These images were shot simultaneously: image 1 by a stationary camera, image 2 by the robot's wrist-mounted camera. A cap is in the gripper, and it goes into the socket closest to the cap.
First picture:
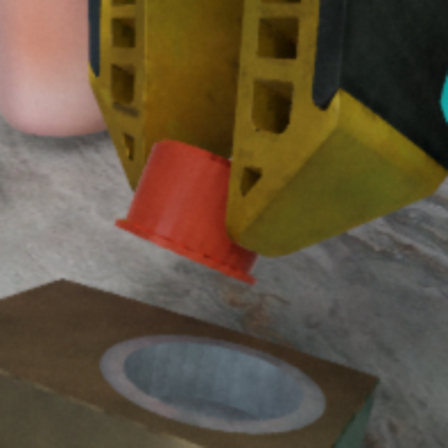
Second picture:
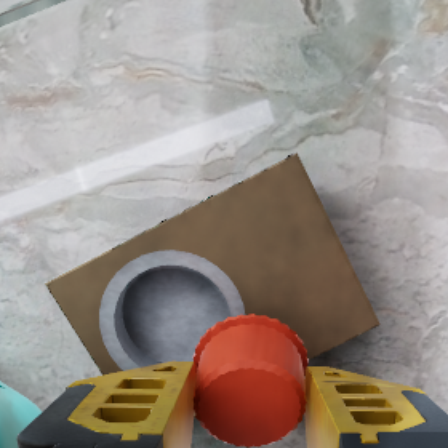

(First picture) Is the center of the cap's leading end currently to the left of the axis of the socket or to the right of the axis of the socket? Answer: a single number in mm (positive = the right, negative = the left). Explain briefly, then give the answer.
Leading end at (185, 254), socket at (214, 377)
Gap along the axis ≈ 17.3 mm
Pushed straight in, it lands at (173, 330)
Its miss has a component of 48.4 px to the left
Scale that way ≈ 4.82 px/mm
Offset = 48.4 / 4.82 = 10.0 mm
Final answer: -10.0

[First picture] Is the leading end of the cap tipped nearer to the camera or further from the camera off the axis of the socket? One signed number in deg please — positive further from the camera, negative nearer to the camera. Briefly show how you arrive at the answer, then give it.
If it were straight, the cap would be seen about 77° from end-on
It's seen about 89° from end-on
Its rear end leans 89 - 77 = 12° further from the camera, so its leading end points nearer to the camera
Final answer: -12

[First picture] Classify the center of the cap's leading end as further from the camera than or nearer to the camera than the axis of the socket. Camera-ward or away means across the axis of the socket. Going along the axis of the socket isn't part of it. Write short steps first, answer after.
The first picture: leading end at (185, 254), socket at (214, 377)
The second picture: leading end at (251, 362), socket at (173, 322)
Let g be the gap along the axis, d the offset away from the first picture's camera, and s the offset to the right in the first picture
s ≈ -10.0 mm
In the first picture it looks 24.6 mm out along the axis: 0.93 g + 0.38 d + 0.01 s = 24.6
In the second picture it looks 24.6 mm across the axis (right is positive): 0.98 d - 0.22 s = 24.6
Solving: g = 17.2 mm, d = 22.9 mm
Final answer: further
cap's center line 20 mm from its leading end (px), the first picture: (220, 168)
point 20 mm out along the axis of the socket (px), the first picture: (232, 278)
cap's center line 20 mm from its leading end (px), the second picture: (250, 406)
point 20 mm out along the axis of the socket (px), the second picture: (164, 339)
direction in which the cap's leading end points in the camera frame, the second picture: [-0.07, -0.57, 0.82]
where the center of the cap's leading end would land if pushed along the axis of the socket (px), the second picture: (251, 346)

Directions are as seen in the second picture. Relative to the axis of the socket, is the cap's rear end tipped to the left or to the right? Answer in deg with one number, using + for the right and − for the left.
5
